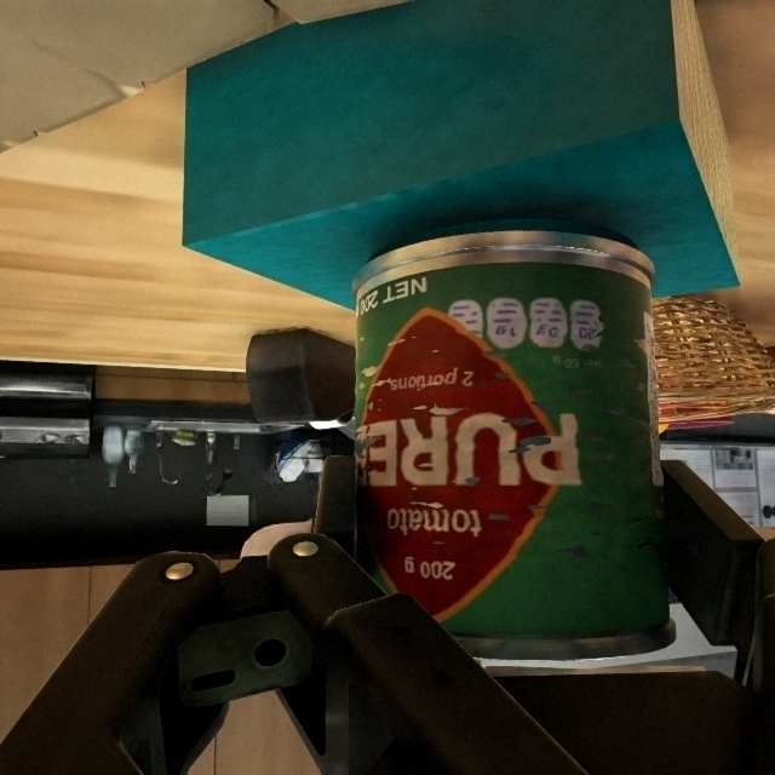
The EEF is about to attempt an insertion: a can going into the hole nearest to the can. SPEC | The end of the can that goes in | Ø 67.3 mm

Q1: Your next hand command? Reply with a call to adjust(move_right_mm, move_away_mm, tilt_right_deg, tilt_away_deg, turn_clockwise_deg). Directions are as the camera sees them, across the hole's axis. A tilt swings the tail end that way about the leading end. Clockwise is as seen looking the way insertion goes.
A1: adjust(-0.1, 18.6, 1, 1, 0)
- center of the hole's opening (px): [497, 268]
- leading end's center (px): [498, 284]
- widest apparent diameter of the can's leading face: 302 px
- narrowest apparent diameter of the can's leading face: 91 px
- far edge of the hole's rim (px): [499, 301]
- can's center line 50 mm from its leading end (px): [503, 505]
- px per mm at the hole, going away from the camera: 1.2
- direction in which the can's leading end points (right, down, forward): [0.01, -0.99, 0.16]
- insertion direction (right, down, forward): [-0.02, -0.99, 0.14]
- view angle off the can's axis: 73°
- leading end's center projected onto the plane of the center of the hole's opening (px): [497, 244]
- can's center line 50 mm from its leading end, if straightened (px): [507, 505]
